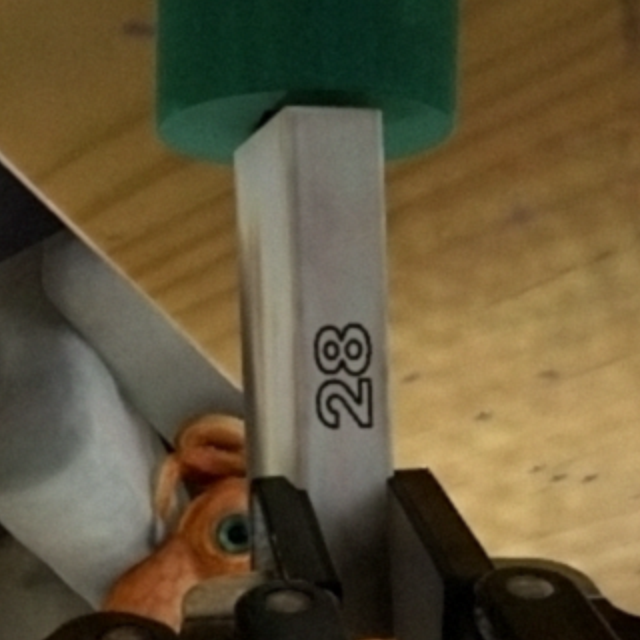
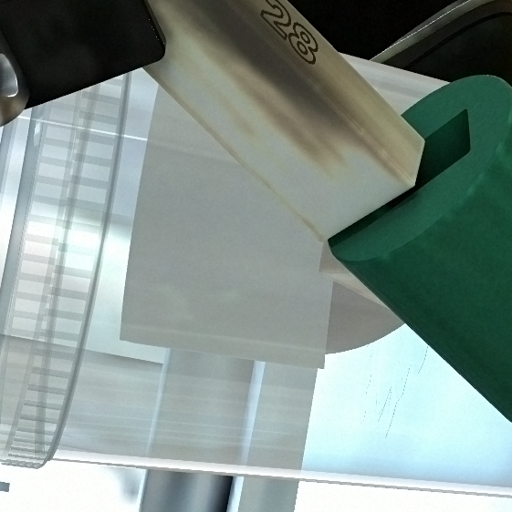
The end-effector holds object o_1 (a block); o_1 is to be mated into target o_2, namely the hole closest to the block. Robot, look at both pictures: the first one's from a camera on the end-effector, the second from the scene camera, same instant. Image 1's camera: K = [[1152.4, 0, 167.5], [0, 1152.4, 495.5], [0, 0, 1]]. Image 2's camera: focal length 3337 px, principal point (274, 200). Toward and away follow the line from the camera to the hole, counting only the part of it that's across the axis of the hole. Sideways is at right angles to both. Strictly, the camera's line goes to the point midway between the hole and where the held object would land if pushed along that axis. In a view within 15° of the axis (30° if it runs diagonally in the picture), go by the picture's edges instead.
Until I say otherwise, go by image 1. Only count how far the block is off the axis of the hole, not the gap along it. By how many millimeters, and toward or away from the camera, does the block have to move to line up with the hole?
10 mm away from the camera.
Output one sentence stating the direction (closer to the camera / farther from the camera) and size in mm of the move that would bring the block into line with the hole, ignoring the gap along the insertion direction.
Move it 10 mm farther from the camera.
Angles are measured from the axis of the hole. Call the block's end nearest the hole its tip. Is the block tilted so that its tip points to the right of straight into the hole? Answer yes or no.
no
